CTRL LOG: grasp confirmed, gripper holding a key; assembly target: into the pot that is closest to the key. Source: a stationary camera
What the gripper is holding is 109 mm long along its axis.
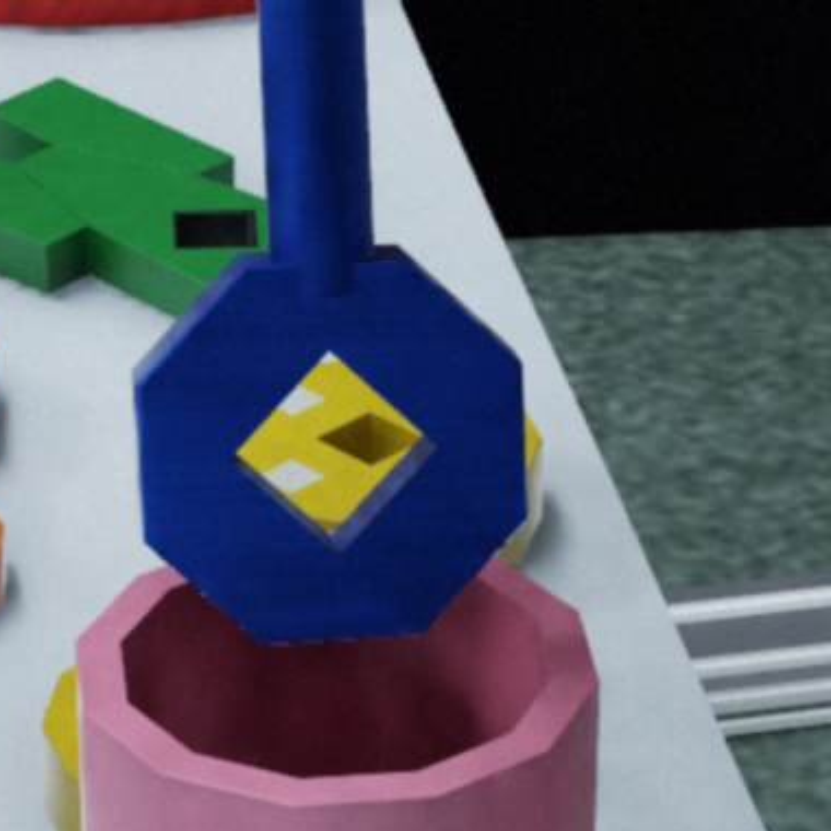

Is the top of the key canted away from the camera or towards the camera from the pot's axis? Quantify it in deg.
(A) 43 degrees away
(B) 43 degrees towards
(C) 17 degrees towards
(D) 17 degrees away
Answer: D
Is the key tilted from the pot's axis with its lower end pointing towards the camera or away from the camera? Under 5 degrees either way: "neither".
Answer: towards
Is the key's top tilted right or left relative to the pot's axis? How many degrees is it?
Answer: left, 2 degrees
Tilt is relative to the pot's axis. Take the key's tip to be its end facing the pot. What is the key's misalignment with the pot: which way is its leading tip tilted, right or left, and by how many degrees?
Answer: Right, 2 degrees
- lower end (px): (338, 630)
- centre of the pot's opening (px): (336, 659)
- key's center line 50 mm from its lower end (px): (313, 73)
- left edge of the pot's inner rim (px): (118, 661)
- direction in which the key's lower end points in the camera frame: [0.03, 0.98, 0.22]
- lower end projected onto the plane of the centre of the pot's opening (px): (338, 659)
